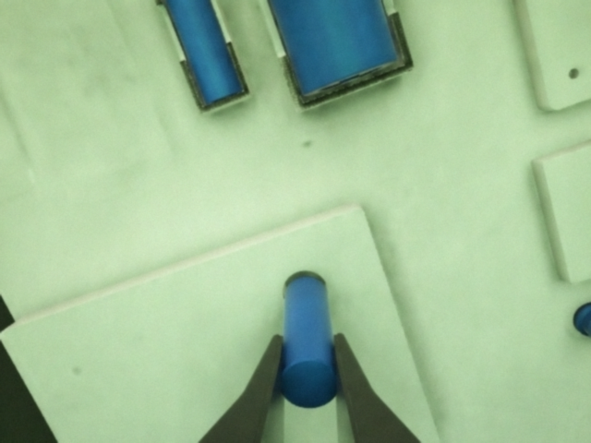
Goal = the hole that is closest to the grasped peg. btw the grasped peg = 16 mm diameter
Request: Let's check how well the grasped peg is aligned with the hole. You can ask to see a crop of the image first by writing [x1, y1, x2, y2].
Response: [240, 230, 390, 380]
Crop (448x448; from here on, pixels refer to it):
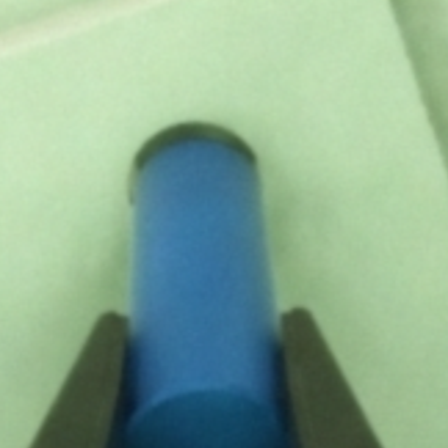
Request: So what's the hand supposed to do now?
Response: Tilt the grasped peg's tail end 5° nearer to the camera, pivoting on its leading end. Then guide it straight in.
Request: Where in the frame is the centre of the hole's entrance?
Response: [195, 185]
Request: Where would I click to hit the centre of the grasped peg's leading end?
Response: [198, 194]
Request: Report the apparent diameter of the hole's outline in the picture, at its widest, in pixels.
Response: 134
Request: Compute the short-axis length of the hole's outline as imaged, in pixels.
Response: 123
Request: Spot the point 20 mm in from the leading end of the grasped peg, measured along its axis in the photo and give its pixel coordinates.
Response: [201, 279]
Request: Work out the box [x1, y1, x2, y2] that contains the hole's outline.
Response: [128, 124, 262, 247]
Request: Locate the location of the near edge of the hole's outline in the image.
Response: [195, 122]
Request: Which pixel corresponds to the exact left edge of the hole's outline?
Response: [128, 185]
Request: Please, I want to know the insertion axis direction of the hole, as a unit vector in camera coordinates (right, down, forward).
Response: [0.02, -0.23, 0.97]
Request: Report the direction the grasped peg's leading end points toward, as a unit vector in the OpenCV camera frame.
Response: [0.01, -0.31, 0.95]
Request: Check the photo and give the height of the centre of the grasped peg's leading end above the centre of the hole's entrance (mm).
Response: 1.9
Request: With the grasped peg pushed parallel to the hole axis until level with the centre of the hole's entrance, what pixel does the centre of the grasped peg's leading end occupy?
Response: [198, 188]
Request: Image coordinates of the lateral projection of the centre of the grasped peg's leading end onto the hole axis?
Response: [195, 191]
